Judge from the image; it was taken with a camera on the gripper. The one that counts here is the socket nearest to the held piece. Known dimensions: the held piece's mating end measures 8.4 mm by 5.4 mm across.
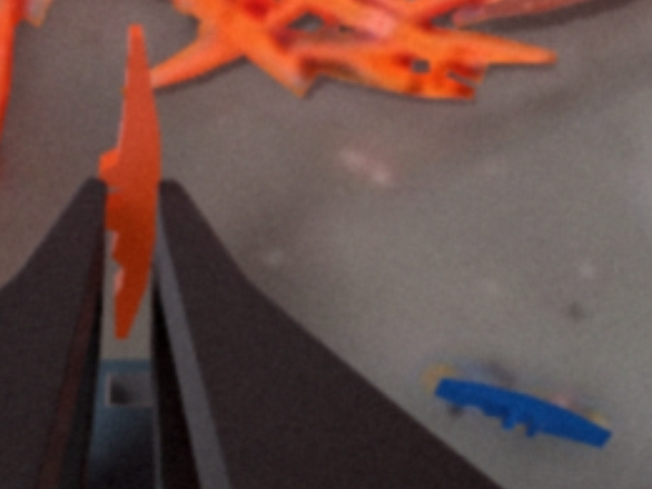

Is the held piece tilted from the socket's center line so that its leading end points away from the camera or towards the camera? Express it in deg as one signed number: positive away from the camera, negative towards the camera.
0
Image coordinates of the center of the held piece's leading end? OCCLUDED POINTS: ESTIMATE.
(121, 329)
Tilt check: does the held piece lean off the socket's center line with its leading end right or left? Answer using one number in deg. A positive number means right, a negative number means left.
-4
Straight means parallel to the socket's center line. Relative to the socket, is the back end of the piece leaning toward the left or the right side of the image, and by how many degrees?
Toward the right side, 4 degrees
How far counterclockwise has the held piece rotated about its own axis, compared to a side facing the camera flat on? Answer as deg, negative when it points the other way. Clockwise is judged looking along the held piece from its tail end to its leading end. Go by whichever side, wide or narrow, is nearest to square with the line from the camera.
2
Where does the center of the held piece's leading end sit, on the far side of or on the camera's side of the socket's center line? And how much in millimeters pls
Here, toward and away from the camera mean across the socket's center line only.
0.0 mm
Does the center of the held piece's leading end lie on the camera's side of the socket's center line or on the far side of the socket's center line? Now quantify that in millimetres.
0.0 mm
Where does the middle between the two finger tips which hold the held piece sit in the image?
(130, 211)
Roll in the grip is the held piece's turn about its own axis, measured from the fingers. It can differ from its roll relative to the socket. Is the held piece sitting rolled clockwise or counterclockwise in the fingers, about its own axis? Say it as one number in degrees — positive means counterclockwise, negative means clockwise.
1
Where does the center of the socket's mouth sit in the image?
(142, 389)
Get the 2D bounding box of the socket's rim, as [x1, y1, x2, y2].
[108, 373, 177, 404]
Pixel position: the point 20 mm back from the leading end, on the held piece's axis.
(129, 218)
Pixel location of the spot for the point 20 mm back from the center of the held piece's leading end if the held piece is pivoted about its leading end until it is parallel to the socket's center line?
(119, 218)
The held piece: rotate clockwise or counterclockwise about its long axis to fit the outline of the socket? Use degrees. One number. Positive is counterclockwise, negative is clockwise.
-1
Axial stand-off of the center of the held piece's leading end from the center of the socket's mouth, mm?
12.6 mm
